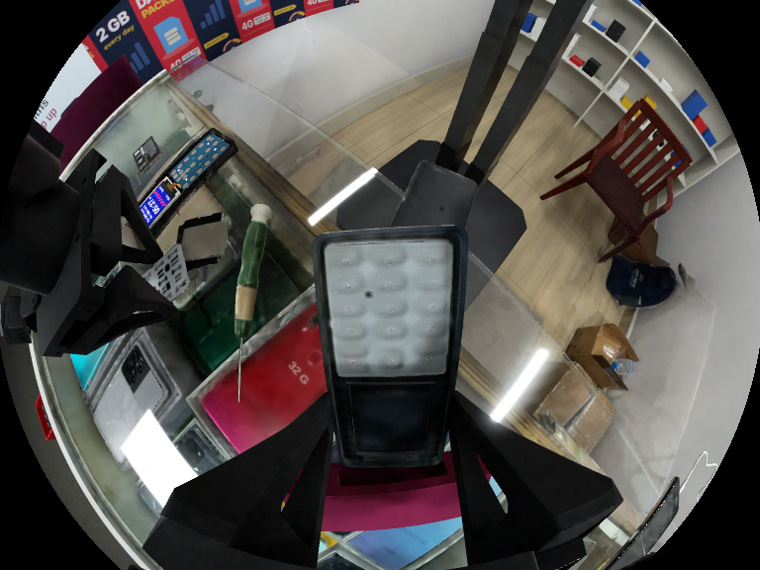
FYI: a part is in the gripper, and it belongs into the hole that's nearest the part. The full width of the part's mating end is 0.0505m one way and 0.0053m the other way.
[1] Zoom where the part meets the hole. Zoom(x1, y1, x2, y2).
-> zoom(180, 130, 620, 570)
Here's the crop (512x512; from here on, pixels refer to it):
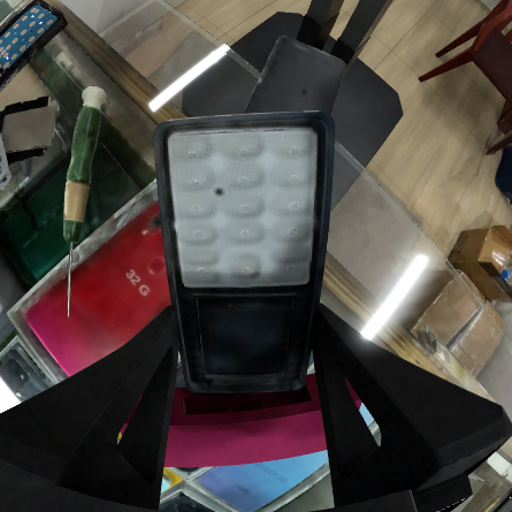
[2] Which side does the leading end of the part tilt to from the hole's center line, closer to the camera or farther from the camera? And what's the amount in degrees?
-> 7° farther
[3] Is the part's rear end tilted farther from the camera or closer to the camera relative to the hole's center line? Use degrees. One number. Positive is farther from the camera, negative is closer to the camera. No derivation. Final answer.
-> -7
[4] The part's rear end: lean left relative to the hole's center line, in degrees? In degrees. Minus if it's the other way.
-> -1
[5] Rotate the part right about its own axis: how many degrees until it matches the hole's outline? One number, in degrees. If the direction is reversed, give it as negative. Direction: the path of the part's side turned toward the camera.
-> 6
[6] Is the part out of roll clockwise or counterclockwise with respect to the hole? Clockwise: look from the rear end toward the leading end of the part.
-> clockwise
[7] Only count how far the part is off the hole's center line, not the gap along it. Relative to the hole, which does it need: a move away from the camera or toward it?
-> toward
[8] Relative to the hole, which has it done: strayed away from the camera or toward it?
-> away
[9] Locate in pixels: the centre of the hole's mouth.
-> (246, 401)
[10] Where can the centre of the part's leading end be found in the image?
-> (244, 389)
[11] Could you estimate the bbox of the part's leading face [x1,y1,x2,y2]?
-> [189, 381, 300, 392]
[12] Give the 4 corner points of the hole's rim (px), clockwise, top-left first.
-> (183, 397), (305, 384), (312, 400), (182, 414)
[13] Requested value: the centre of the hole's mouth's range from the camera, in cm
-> 14.6 cm
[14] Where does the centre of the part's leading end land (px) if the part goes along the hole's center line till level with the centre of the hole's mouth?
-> (245, 396)
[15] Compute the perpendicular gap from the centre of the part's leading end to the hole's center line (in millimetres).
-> 4
